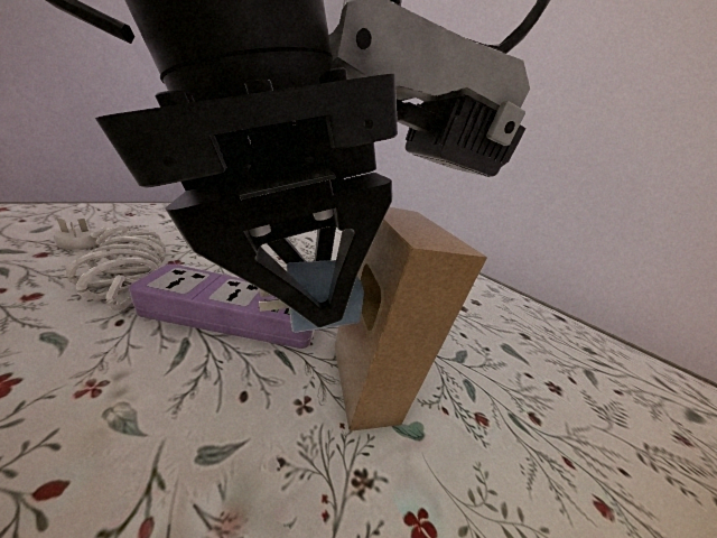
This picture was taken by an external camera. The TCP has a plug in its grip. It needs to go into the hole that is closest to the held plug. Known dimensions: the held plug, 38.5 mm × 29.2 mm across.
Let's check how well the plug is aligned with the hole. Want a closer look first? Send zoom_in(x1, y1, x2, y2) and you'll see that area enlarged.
zoom_in(250, 170, 460, 380)
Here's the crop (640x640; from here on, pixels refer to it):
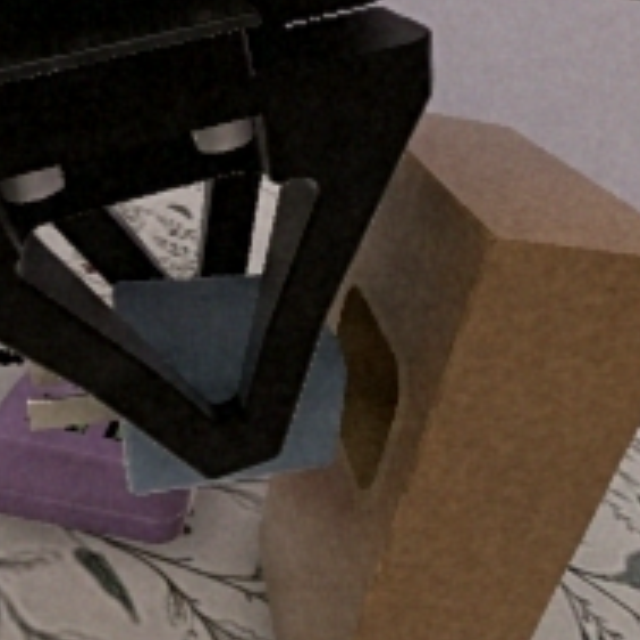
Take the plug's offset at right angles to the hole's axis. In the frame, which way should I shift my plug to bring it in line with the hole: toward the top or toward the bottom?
bottom
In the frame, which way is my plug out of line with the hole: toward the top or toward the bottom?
top
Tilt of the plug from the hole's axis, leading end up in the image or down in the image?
up
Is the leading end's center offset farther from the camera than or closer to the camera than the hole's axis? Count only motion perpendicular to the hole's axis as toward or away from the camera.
farther
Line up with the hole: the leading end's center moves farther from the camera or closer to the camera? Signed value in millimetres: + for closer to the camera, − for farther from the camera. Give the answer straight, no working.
6.3
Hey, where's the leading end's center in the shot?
(313, 364)
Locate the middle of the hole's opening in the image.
(357, 382)
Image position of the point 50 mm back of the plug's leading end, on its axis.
(58, 390)
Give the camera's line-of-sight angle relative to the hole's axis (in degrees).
70.3°
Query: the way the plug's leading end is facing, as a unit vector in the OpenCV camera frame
[0.94, -0.07, 0.33]
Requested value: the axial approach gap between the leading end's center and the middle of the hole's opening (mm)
7.7 mm
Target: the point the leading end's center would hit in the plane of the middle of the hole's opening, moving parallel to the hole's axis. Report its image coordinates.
(348, 366)
